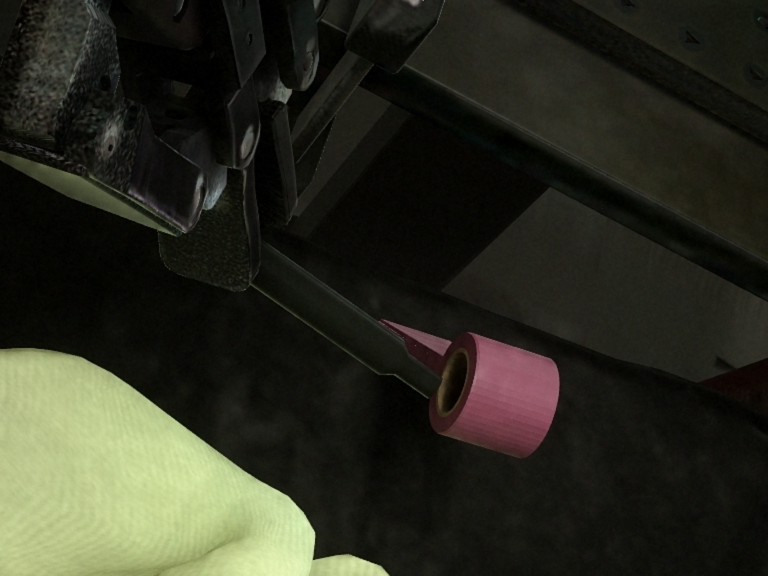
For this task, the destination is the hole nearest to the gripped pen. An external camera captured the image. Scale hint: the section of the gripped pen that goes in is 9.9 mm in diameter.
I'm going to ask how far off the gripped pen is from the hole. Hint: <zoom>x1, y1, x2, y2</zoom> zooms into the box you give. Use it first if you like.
<zoom>310, 300, 520, 510</zoom>
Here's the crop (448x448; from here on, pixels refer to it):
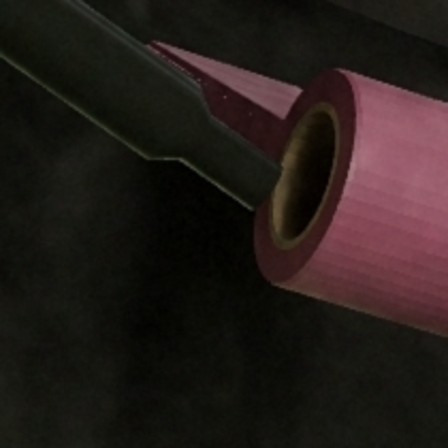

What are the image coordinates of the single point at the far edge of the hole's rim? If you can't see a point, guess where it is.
(280, 168)

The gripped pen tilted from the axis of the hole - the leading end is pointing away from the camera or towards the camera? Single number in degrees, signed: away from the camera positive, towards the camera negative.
-6

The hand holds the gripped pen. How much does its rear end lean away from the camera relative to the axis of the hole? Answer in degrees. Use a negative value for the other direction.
6

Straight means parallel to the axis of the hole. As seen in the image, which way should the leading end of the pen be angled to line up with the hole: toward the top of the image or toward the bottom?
top

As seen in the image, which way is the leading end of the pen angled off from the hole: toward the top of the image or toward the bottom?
bottom

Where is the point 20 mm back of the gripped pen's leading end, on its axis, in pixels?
(122, 85)

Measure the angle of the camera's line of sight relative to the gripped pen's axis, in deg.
76

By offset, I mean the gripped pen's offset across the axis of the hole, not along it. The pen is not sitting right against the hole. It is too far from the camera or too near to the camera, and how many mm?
Too far from the camera, by 3.2 mm.

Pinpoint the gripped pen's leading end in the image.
(266, 187)

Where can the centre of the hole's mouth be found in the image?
(303, 175)

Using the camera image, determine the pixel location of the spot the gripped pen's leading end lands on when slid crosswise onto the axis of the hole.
(283, 169)

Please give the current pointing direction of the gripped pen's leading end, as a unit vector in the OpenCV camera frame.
[0.80, 0.57, 0.19]

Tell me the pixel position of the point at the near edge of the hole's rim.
(328, 183)
